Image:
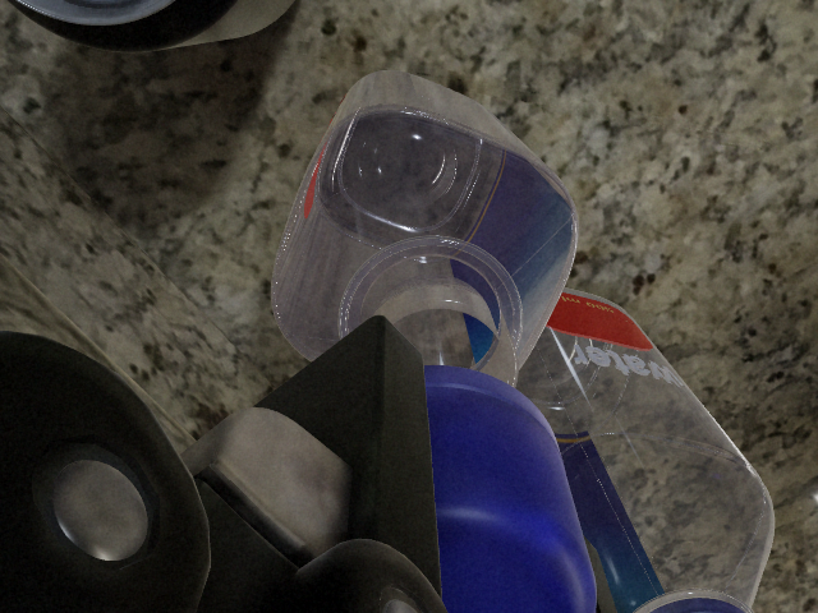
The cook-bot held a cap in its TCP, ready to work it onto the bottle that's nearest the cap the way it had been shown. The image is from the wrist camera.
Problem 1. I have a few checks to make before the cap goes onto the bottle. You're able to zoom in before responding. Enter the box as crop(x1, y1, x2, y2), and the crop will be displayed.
crop(250, 153, 710, 613)
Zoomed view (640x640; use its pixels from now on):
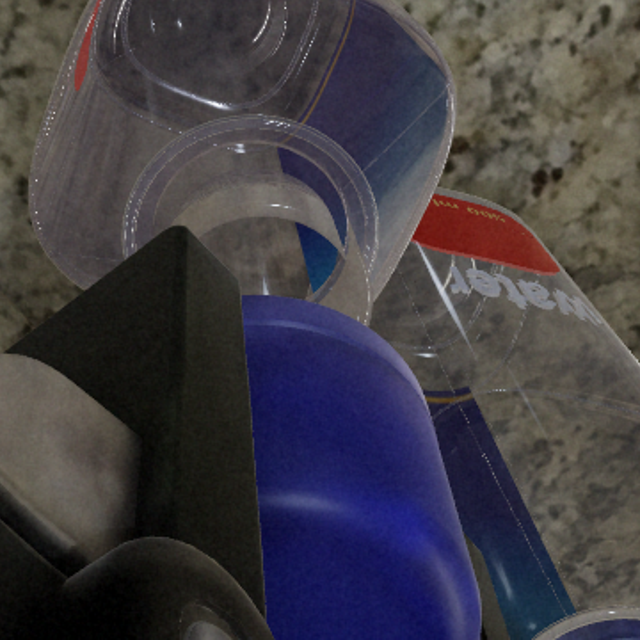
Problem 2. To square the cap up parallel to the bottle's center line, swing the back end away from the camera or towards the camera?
Towards
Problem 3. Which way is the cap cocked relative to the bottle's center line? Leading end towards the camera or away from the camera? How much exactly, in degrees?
Towards, 3 deg
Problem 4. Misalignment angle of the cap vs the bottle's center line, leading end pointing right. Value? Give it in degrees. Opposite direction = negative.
2
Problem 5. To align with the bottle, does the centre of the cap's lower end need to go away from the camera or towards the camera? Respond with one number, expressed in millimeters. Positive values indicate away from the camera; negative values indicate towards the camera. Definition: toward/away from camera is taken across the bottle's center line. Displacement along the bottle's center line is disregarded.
0.5
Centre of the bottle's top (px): (260, 306)
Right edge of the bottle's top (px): (374, 293)
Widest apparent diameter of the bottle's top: 227 px
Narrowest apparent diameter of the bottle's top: 202 px
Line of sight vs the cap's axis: 38 deg
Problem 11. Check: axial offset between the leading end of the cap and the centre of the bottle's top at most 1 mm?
No
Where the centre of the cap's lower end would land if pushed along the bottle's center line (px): (239, 304)
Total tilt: 4 deg
